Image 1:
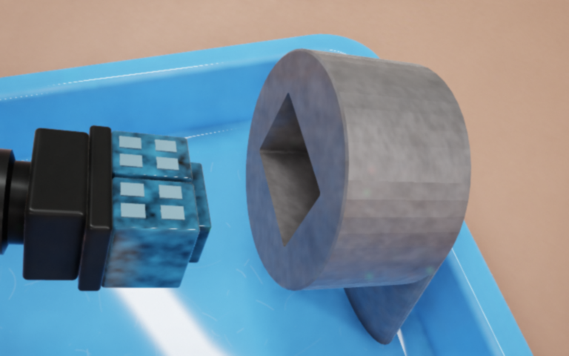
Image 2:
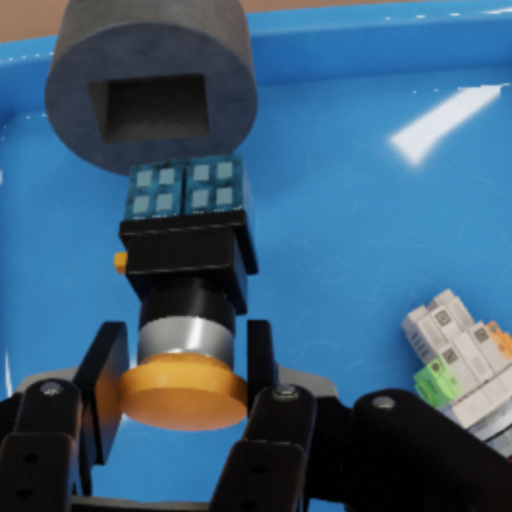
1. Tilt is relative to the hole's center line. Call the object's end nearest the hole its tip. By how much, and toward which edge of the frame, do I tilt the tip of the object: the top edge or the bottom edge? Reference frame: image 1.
3° toward the top edge
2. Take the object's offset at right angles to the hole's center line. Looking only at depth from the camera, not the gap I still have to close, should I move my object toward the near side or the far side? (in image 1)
Toward the far side.
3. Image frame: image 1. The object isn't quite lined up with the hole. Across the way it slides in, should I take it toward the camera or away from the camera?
away
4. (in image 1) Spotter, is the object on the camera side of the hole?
Yes
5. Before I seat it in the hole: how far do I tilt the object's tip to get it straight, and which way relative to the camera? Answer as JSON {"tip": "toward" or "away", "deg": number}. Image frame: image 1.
{"tip": "away", "deg": 2}
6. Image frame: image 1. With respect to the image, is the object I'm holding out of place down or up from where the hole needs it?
down
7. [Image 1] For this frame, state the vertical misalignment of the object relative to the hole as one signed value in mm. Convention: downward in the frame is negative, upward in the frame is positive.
-13 mm
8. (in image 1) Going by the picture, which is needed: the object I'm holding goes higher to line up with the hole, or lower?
higher
